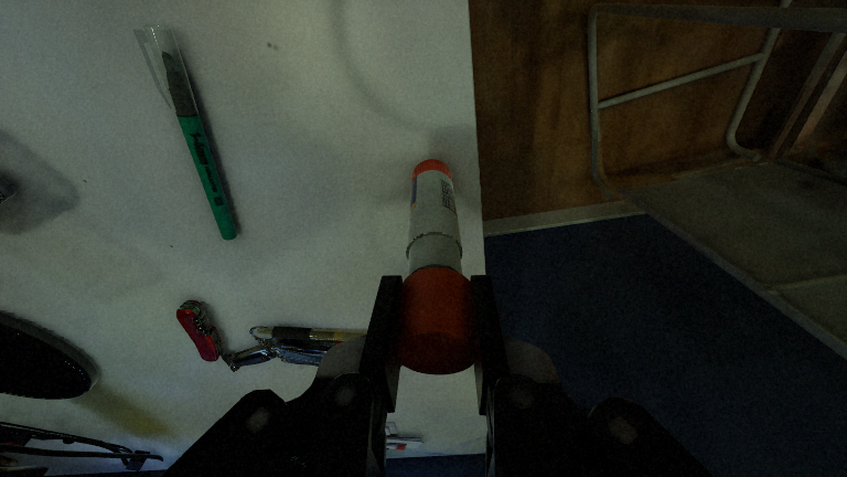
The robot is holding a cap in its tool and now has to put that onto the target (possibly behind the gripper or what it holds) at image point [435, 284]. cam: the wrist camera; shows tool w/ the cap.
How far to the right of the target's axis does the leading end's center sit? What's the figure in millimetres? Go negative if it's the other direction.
0.6

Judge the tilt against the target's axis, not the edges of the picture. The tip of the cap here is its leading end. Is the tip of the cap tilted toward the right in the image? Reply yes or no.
yes

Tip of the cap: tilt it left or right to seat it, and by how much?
Left by 3°

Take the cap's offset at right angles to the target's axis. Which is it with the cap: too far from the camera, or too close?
Too close to the camera, 8.8 mm.

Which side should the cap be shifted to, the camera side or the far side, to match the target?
The far side, 8.8 mm.
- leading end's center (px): (437, 292)
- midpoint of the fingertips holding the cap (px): (436, 294)
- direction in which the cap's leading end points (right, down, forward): [0.06, -0.65, 0.76]
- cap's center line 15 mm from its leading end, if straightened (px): (438, 326)
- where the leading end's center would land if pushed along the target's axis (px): (436, 269)
